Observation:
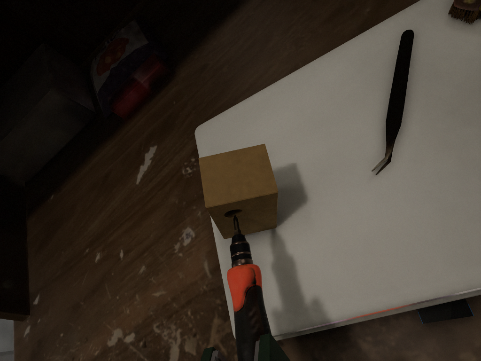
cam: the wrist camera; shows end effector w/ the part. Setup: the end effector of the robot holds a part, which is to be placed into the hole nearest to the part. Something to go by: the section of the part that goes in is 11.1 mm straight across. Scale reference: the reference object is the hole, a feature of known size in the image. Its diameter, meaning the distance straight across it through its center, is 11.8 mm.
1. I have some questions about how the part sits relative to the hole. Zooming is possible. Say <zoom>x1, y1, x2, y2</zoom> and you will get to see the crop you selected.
<zoom>190, 180, 300, 290</zoom>
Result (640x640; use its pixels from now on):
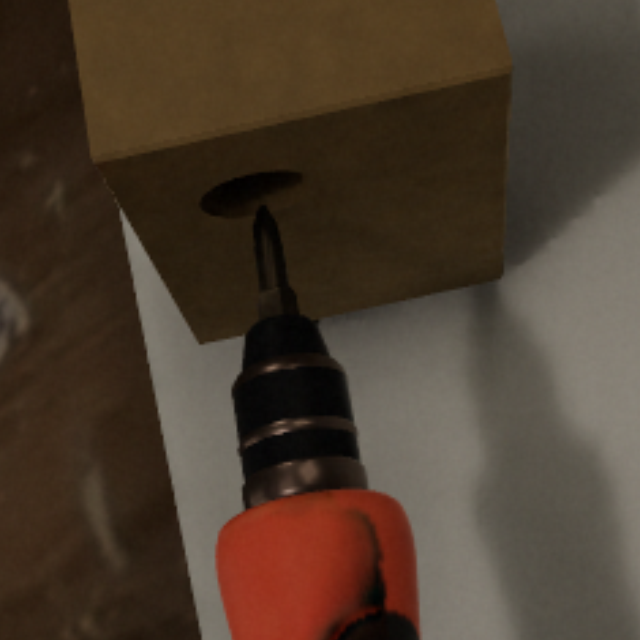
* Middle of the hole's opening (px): (257, 194)
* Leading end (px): (262, 206)
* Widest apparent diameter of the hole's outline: 117 px
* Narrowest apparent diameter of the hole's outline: 42 px
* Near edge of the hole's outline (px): (253, 173)
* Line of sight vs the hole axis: 69.1°
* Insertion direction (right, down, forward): [-0.19, -0.87, 0.46]
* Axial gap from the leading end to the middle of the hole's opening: 1.4 mm
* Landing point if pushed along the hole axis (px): (259, 193)

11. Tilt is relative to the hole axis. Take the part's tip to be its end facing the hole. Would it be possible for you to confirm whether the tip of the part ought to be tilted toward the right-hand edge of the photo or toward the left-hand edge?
It ought to be tilted toward the left-hand edge.

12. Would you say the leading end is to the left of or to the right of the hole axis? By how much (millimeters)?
Right, 0.3 mm

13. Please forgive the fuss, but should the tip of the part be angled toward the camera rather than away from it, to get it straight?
Yes
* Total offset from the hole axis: 0.4 mm
